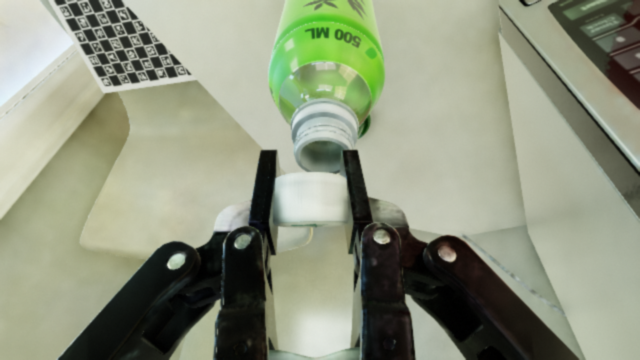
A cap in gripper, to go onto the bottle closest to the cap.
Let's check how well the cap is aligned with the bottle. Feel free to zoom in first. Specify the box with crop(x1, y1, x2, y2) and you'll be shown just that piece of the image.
crop(220, 70, 400, 250)
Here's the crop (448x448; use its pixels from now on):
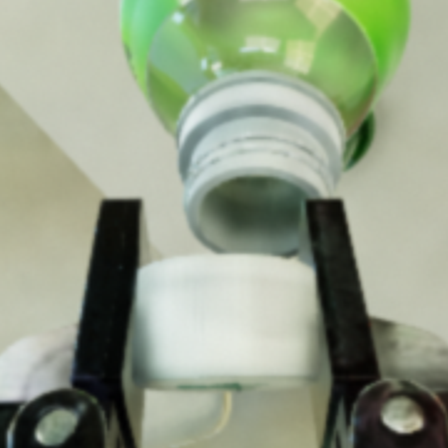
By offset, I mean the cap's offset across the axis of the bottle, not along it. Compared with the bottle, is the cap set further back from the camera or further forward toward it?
Further forward
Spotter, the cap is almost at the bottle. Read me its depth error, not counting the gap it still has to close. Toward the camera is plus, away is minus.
+4 mm
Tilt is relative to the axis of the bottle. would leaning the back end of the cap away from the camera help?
no
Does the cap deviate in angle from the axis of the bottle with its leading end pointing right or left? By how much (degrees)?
4° left
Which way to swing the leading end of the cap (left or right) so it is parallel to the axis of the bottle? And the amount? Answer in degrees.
4° right
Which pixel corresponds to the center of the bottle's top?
(257, 219)
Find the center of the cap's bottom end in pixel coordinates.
(225, 276)
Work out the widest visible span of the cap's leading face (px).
189
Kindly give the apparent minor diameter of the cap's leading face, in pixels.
44
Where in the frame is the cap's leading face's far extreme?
(223, 295)
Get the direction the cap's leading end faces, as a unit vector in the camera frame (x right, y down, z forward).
[-0.02, -0.97, 0.23]
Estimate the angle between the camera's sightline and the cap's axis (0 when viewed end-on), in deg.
77
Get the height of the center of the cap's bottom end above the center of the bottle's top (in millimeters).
16
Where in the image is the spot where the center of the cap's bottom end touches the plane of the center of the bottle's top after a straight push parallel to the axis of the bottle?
(230, 203)
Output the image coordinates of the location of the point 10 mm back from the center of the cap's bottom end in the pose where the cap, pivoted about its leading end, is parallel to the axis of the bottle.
(221, 328)
